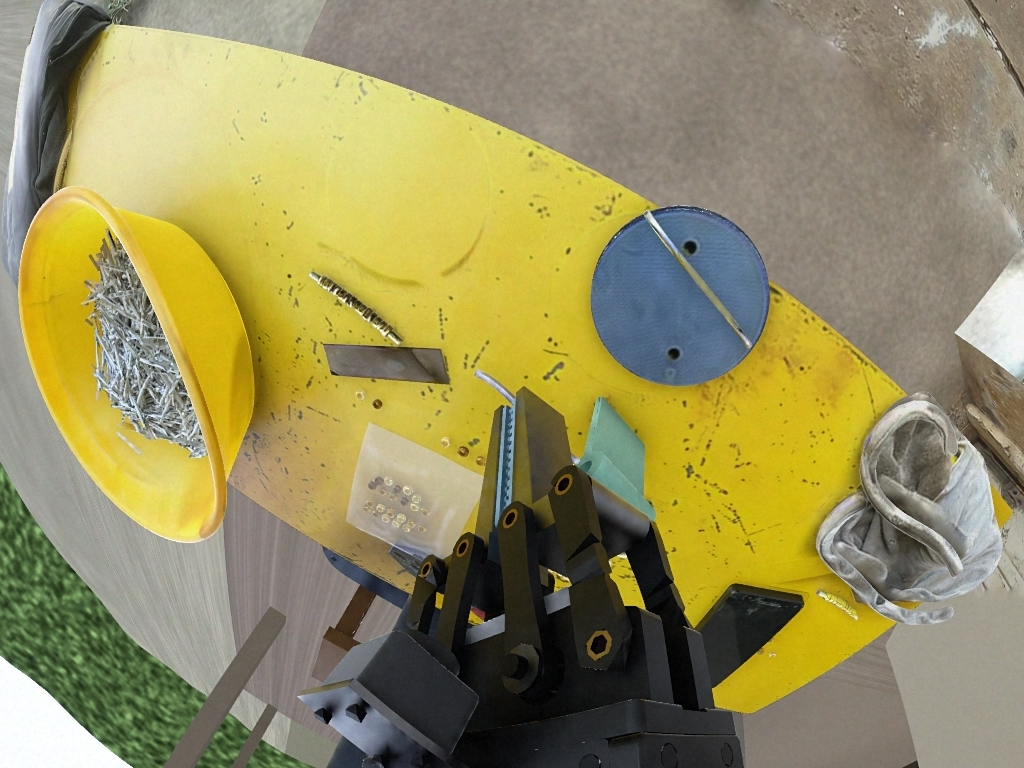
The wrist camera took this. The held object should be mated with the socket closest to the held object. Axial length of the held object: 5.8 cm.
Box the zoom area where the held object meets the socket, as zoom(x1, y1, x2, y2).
zoom(540, 440, 640, 540)
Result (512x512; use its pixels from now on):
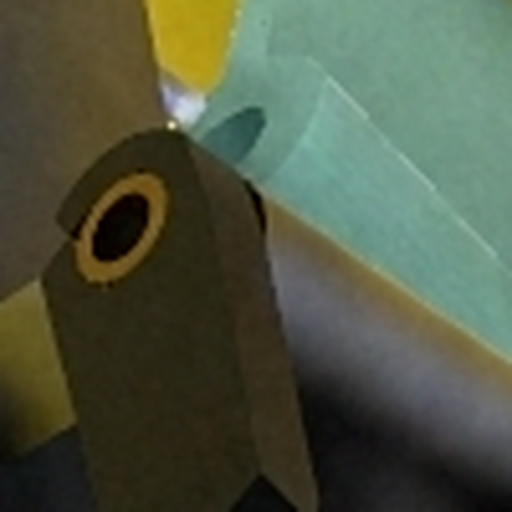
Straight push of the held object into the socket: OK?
Not yet. Tilt the held object's rear end 2° to the right and 7° nearer to the camera, pivoting on its leading end. Then push it straight in.
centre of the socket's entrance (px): (221, 147)
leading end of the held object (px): (197, 118)
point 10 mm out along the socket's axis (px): (144, 68)
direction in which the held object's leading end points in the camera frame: [0.72, 0.69, 0.08]
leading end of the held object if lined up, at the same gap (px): (200, 125)
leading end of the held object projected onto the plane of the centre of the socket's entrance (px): (218, 140)
